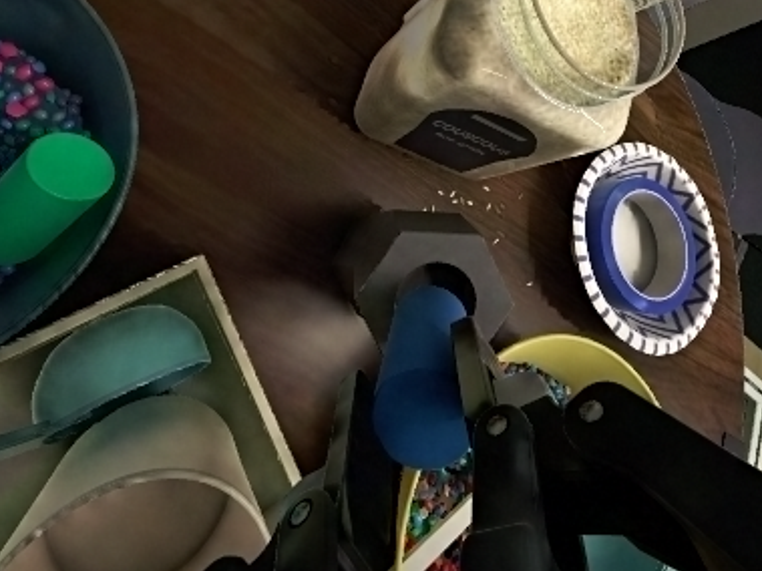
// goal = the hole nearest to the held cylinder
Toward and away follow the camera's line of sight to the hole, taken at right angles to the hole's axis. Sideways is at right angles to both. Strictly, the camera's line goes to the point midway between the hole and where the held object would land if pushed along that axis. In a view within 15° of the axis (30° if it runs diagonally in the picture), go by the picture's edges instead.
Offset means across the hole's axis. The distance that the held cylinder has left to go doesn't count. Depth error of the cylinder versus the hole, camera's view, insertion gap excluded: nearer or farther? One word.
farther

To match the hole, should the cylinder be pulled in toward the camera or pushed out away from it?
Pulled in

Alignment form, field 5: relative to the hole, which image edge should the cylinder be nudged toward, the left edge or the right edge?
Right edge

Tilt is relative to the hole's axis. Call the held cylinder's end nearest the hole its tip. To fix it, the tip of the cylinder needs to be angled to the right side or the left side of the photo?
It needs to be angled to the left side.

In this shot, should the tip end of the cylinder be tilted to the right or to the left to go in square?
It should be tilted to the left.

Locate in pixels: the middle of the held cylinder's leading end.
(430, 321)

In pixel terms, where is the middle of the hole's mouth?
(435, 302)

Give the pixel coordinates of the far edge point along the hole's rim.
(450, 339)

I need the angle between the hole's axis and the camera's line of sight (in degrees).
25

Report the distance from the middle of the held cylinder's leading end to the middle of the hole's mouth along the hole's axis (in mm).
7.4

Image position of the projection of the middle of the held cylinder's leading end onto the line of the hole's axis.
(439, 310)

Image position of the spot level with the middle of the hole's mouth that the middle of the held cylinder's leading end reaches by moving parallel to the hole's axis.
(427, 313)
